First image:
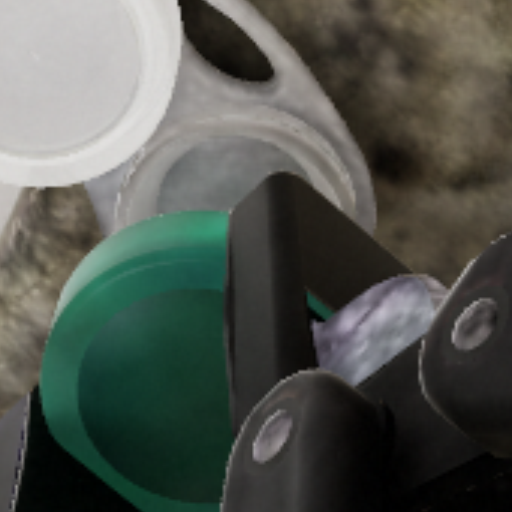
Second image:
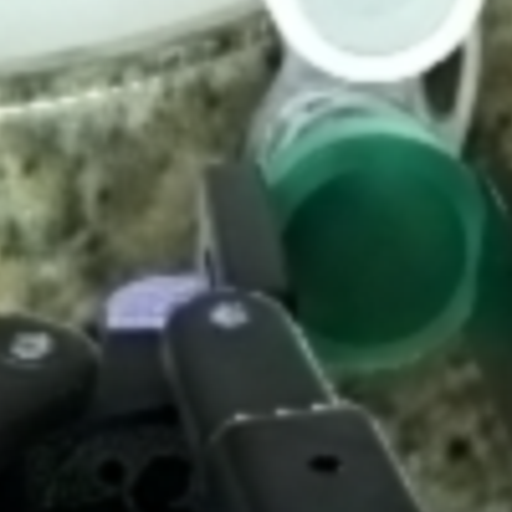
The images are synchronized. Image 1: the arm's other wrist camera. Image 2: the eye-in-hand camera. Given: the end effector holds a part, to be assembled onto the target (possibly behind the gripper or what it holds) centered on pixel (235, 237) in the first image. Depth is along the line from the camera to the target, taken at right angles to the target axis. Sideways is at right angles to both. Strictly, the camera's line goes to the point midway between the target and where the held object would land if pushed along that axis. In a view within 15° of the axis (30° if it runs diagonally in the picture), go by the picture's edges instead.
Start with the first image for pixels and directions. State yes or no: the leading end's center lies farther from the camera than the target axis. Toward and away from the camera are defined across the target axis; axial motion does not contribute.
Yes
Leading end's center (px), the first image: (205, 347)
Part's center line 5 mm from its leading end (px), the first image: (202, 374)
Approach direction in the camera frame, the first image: [0.09, -0.32, 0.94]
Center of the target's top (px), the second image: (354, 183)
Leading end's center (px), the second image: (360, 232)
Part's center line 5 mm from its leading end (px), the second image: (367, 246)
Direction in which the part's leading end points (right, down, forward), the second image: [0.01, -0.26, 0.96]
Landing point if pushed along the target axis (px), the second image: (335, 181)
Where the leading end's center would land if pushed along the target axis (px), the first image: (216, 251)
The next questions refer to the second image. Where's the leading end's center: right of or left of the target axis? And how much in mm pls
2.2 mm left
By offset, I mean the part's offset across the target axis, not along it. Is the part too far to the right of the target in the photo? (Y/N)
N
